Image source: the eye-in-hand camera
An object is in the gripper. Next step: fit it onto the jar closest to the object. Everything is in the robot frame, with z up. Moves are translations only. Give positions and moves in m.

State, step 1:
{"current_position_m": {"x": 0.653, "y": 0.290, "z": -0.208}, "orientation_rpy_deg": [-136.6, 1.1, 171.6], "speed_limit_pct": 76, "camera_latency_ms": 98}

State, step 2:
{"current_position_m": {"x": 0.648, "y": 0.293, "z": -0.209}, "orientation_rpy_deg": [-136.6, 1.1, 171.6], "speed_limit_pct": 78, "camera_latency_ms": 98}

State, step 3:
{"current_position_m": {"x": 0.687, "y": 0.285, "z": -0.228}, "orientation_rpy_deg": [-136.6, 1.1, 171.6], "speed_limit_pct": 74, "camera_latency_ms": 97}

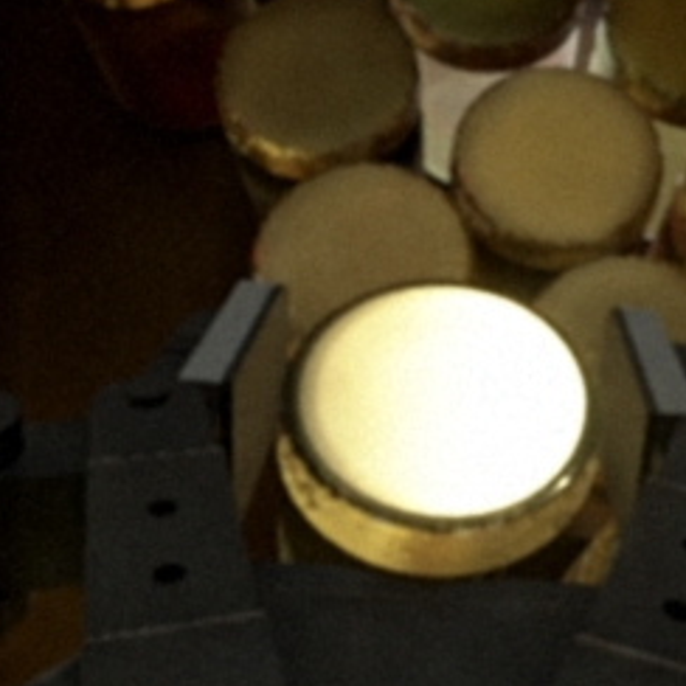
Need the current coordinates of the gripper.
{"x": 0.687, "y": 0.285, "z": -0.228}
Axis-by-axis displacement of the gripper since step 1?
{"x": 0.034, "y": -0.005, "z": -0.020}
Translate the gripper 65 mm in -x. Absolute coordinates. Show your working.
Now at {"x": 0.687, "y": 0.285, "z": -0.228}
Move by {"x": -0.065, "y": 0.000, "z": 0.000}
x: 0.687 - 0.065 = 0.622
y: 0.285 + 0.000 = 0.285
z: -0.228 + 0.000 = -0.228
So: {"x": 0.622, "y": 0.285, "z": -0.228}
